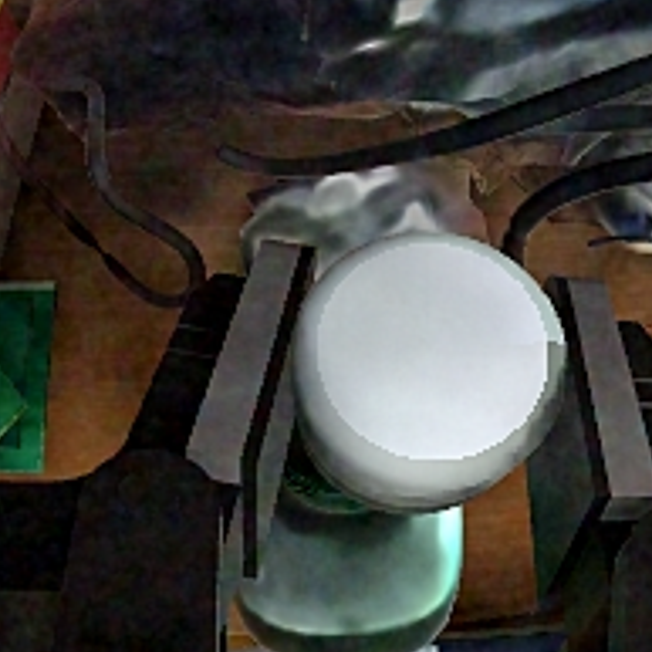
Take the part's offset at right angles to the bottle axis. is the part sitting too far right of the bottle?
yes
